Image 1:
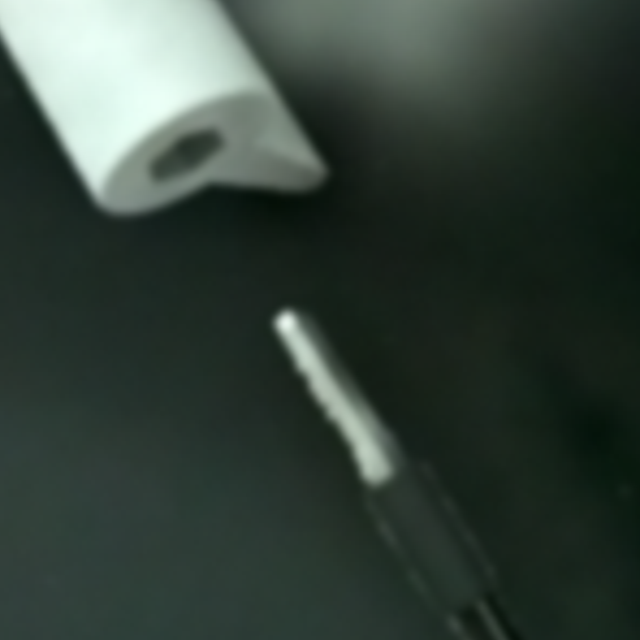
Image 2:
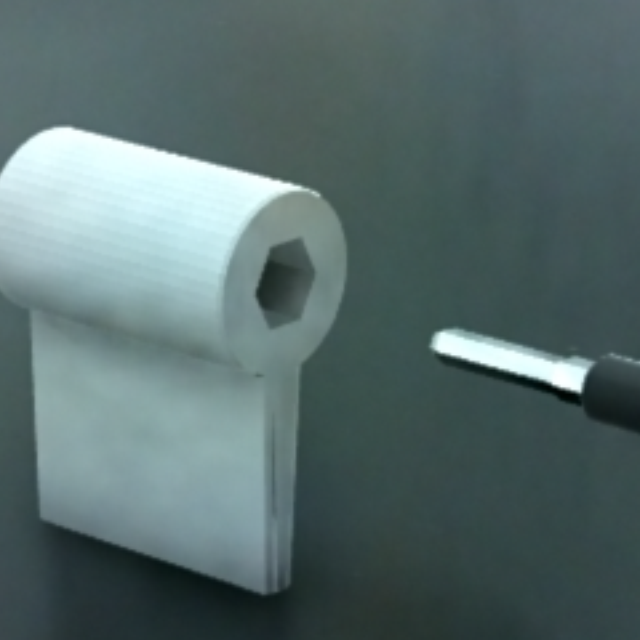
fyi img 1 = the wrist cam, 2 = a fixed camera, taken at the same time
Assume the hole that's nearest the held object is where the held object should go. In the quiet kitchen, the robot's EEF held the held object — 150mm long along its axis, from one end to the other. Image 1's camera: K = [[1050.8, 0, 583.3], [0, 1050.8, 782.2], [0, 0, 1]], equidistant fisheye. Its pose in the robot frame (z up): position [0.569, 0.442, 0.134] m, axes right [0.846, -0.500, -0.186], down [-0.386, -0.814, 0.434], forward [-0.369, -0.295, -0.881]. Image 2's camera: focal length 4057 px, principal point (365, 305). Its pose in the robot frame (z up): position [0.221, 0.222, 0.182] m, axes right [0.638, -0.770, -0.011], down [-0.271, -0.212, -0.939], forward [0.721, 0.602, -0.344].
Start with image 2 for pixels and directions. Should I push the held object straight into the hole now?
Yes. It's lined up and straight, so guide it straight in.
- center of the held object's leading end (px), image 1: (288, 316)
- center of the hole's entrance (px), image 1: (188, 154)
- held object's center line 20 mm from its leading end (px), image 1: (387, 476)
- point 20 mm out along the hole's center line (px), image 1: (279, 303)
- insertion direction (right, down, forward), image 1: [-0.50, -0.81, -0.30]
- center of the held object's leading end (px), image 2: (438, 343)
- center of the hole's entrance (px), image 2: (285, 283)
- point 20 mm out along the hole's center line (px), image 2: (432, 323)
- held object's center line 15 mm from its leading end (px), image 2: (554, 375)
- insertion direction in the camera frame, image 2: [-0.77, -0.21, 0.60]
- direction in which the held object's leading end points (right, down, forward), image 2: [-0.77, -0.21, 0.60]
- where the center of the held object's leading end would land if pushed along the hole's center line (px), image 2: (282, 299)
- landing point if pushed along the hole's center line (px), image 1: (192, 159)
